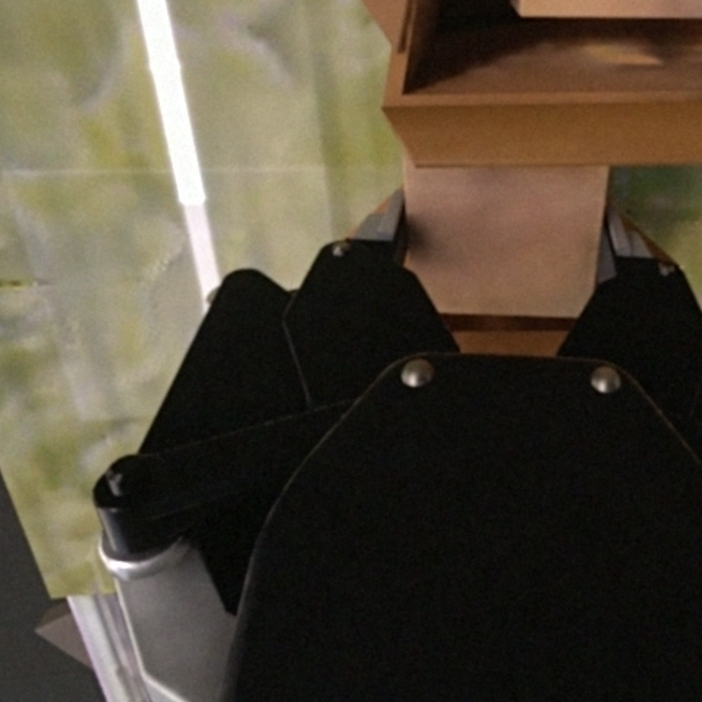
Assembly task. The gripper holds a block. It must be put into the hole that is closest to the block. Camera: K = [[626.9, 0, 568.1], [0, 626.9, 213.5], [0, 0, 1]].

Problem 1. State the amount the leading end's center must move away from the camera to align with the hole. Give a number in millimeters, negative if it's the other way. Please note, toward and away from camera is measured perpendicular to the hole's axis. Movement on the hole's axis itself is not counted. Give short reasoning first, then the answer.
Leading end at (503, 260), hole at (503, 268)
Gap along the axis ≈ 9.1 mm
Pushed straight in, it lands at (502, 278)
Its miss has a component of 9.6 px nearer to the camera
Scale that way ≈ 1.94 px/mm
Offset = 9.6 / 1.94 = 4.9 mm
So: 4.9
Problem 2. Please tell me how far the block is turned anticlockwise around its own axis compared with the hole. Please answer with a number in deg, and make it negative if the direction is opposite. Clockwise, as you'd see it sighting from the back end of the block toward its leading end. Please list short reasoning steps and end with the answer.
Across its leading end, its midline runs from (422, 258) to (581, 263)
Matched to the hole, that would run from (421, 261) to (581, 260)
So it's rolled about 3° clockwise
So: -3
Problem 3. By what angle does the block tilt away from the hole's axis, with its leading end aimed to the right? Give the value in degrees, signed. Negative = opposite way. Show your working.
Leading end at (503, 260)
30 mm back along its center line: (507, 189)
If it were straight, that would be at (507, 196)
The difference has a component of 0.5 px to the left
At about 3.03 px/mm, that's 0.5 / 3.03 = 0.2 mm
Its back end leans asin(0.2 / 30) = 0° that way
So: 0
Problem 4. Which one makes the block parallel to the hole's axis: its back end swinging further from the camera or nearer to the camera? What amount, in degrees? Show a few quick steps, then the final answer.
If it were straight, the block would be seen about 45° from end-on
It's seen about 53° from end-on
Its back end leans 53 - 45 = 8° further from the camera, so its leading end points nearer to the camera
So: 8° nearer
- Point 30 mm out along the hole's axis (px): (507, 207)
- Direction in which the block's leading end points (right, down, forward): [-0.10, 0.84, 0.54]
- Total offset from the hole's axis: 4.9 mm
